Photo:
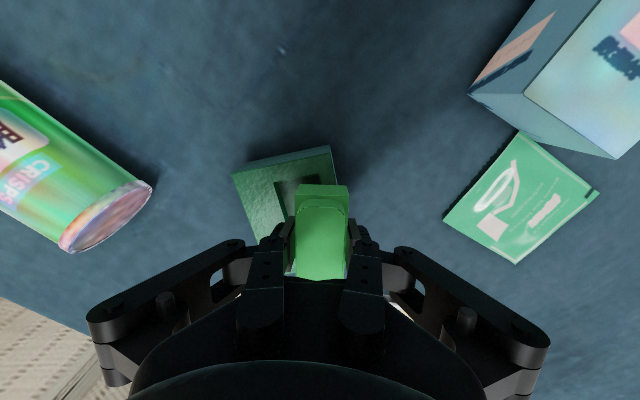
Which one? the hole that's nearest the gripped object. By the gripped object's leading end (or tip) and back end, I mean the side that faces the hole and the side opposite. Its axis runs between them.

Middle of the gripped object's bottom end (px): (321, 227)
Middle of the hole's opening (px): (306, 217)
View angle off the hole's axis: 28 degrees
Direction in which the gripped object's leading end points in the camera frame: [0.04, -0.33, 0.94]
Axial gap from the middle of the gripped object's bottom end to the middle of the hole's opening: 19 mm
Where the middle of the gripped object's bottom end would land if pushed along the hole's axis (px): (322, 215)
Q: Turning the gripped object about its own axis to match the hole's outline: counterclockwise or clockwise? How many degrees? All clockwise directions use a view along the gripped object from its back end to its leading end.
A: 14 degrees counterclockwise
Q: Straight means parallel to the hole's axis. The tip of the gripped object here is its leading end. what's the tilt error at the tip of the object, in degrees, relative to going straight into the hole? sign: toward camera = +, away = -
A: -4°
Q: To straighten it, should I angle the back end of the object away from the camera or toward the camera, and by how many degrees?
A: Away from the camera, 4 degrees
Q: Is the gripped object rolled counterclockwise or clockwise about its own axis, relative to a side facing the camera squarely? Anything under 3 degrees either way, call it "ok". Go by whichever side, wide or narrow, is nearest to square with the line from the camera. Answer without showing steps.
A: ok
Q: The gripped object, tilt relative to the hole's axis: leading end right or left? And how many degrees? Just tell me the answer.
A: 1 degree right
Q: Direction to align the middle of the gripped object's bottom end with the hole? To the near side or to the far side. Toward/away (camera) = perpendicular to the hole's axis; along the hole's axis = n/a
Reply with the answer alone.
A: Far side
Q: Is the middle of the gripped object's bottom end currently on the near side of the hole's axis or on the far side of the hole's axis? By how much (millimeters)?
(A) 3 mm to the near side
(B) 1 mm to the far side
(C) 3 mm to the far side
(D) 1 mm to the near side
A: A
